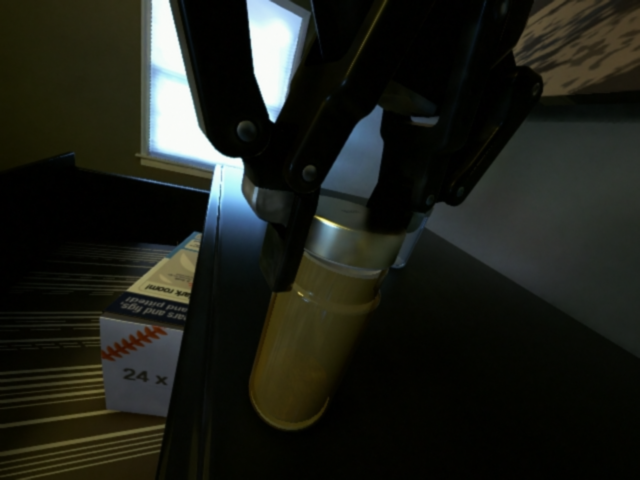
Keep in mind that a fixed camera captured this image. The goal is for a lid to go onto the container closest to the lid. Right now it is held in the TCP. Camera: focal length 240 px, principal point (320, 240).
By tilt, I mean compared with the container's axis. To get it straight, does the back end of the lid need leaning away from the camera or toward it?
Toward the camera

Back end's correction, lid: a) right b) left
a

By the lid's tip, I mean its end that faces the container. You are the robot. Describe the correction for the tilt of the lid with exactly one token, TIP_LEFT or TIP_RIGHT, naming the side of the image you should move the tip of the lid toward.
TIP_LEFT

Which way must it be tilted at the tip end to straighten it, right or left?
left

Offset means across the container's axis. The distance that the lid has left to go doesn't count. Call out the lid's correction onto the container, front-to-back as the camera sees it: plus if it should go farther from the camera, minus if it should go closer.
-4 mm

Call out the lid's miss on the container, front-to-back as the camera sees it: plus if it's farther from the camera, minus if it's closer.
+4 mm

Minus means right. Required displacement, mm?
-1 mm

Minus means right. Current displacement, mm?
1 mm
